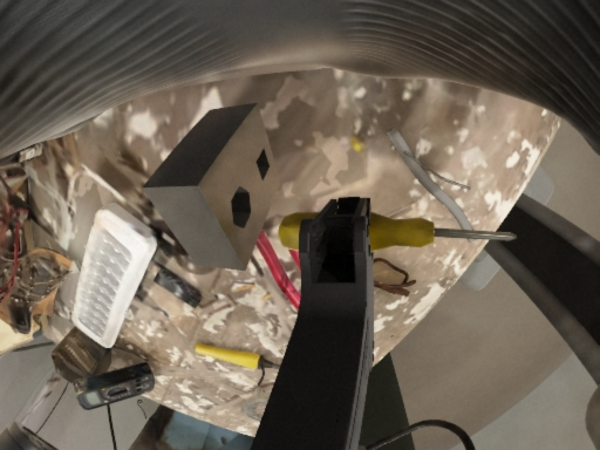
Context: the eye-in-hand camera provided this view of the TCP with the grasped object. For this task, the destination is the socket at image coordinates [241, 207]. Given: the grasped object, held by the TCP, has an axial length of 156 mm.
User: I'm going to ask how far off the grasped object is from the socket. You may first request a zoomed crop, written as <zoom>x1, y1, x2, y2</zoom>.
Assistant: <zoom>170, 80, 460, 370</zoom>
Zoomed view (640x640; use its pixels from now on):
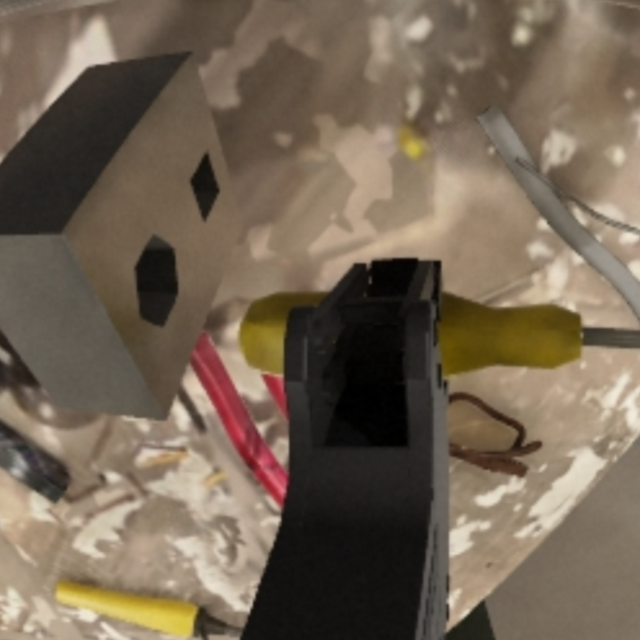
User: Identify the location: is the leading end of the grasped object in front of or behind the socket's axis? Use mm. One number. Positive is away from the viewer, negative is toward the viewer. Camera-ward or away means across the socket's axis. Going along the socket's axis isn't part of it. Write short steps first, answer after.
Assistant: Leading end at (245, 336), socket at (158, 281)
Gap along the axis ≈ 20.9 mm
Pushed straight in, it lands at (184, 332)
Its miss has a component of 28.2 px away from the viewer
Scale that way ≈ 1.47 px/mm
Offset = 28.2 / 1.47 = 19.2 mm
Answer: 19.2
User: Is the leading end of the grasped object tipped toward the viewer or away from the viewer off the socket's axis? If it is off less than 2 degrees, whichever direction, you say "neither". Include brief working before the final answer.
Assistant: If it were straight, the grasped object would be seen about 70° from end-on
It's seen about 66° from end-on
Its back end leans 70 - 66 = 4° toward the viewer, so its leading end points away from the viewer
Answer: away
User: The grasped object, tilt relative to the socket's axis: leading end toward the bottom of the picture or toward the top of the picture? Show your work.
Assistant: Leading end at (245, 336)
50 mm back along its center line: (409, 337)
If it were straight, that would be at (410, 345)
The difference has a component of 8.0 px toward the top of the picture
At about 3.52 px/mm, that's 8.0 / 3.52 = 2.3 mm
Its back end leans asin(2.3 / 50) = 3° that way, so its leading end points toward the bottom of the picture
Answer: down
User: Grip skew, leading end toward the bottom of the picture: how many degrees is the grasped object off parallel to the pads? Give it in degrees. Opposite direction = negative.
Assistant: 0
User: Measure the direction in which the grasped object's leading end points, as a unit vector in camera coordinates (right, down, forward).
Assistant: [-0.94, 0.00, 0.35]
